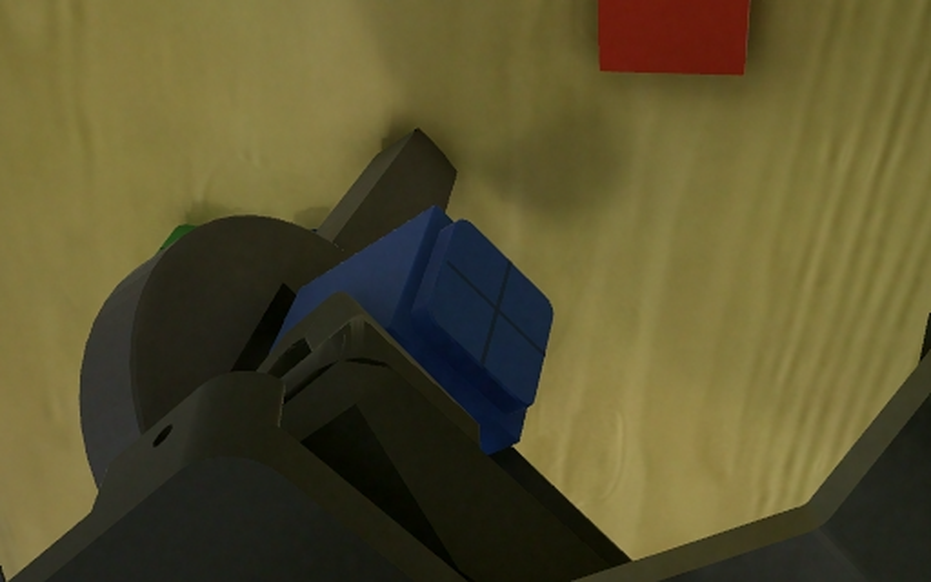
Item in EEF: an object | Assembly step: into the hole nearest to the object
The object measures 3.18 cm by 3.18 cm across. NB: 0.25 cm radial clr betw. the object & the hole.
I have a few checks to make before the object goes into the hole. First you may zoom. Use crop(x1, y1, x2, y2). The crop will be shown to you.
crop(100, 52, 630, 582)
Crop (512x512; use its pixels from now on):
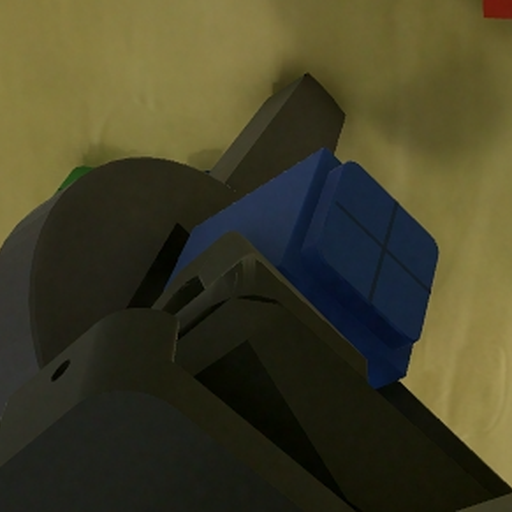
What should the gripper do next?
Turn the object 4° clockwise, as seen from its rear end. Then push it straight in.
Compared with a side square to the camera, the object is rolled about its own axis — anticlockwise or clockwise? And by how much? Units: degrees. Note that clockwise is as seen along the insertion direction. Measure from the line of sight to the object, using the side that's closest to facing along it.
Anticlockwise, 31°
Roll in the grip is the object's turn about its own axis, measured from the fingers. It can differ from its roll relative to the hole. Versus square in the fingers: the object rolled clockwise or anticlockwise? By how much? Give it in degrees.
Anticlockwise, 1°
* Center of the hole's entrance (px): (207, 339)
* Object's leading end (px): (225, 331)
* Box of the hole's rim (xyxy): [105, 221, 292, 465]
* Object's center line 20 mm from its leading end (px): (294, 295)
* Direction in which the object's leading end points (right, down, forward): [-0.72, 0.39, 0.58]
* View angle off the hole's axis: 47°
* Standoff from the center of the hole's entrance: 5.6 mm
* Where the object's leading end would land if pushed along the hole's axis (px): (206, 340)
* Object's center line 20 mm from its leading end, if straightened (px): (296, 295)
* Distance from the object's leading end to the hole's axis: 0.4 mm
